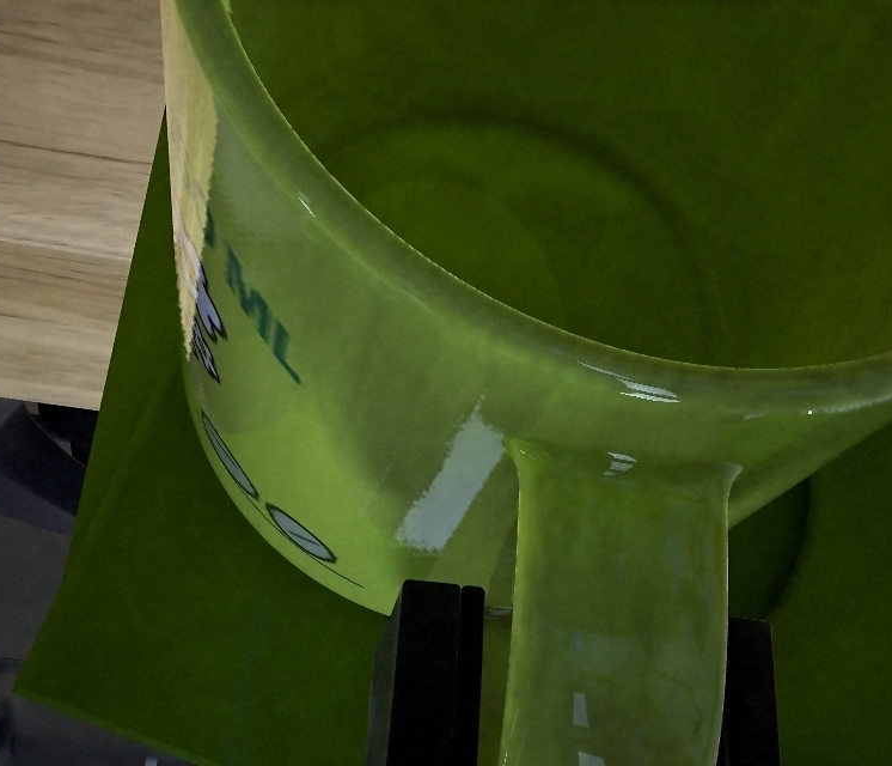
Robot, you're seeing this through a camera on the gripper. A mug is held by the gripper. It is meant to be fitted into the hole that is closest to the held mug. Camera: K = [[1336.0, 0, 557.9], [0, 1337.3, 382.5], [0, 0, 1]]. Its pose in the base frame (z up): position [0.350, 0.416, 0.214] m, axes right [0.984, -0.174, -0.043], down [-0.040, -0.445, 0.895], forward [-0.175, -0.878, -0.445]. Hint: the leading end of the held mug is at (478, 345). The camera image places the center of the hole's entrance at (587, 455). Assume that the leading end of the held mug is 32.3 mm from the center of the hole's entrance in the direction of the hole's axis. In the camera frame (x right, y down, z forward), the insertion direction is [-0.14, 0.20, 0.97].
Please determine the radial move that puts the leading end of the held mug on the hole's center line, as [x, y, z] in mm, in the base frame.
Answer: [20.3, -9.5, 8.8]

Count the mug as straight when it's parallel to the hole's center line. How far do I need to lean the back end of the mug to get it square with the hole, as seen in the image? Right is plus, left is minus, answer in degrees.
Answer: -6°

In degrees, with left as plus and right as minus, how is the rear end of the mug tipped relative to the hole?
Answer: -6°

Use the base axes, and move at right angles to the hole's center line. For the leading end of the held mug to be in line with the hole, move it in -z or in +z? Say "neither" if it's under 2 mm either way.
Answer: +z

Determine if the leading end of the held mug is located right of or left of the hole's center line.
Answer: Left

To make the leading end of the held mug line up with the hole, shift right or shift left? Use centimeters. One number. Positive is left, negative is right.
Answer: -2.15

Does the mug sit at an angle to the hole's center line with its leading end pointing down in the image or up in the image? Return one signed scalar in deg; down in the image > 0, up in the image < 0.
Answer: 9

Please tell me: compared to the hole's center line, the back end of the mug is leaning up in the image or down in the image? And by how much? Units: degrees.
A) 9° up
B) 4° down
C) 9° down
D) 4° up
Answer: A

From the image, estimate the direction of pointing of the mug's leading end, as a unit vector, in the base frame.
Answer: [-0.41, -0.91, -0.08]

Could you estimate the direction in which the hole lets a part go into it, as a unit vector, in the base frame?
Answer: [-0.32, -0.91, -0.25]

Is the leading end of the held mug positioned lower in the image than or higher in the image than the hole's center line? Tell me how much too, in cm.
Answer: Higher, 1.09 cm

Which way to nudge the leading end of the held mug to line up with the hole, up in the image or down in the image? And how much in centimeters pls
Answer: Down, 1.09 cm
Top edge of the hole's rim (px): (586, 213)
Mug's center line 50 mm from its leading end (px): (564, 179)
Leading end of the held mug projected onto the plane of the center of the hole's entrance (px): (462, 388)
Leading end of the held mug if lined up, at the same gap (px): (624, 423)
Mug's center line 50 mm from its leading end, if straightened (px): (518, 242)
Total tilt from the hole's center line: 11°
